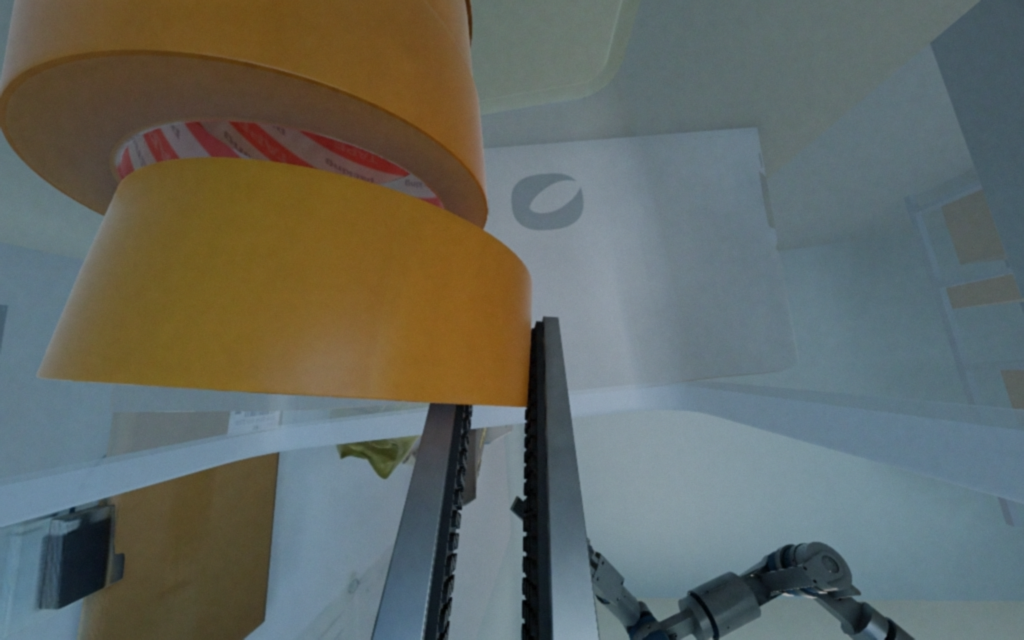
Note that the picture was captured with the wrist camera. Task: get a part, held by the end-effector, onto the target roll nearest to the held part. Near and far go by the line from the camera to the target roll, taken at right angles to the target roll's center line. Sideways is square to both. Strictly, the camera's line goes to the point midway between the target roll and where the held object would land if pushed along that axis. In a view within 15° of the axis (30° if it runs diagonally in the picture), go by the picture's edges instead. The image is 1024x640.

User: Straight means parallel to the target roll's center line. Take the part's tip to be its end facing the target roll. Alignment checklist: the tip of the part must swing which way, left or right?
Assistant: left
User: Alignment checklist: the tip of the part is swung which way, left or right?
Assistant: right
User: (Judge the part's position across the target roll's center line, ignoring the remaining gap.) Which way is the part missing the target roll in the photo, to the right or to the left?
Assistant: It's missing it to the right.
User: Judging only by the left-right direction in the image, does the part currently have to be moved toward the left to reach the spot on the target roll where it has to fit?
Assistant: Yes
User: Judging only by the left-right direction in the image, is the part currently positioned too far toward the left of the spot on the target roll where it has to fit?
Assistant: No
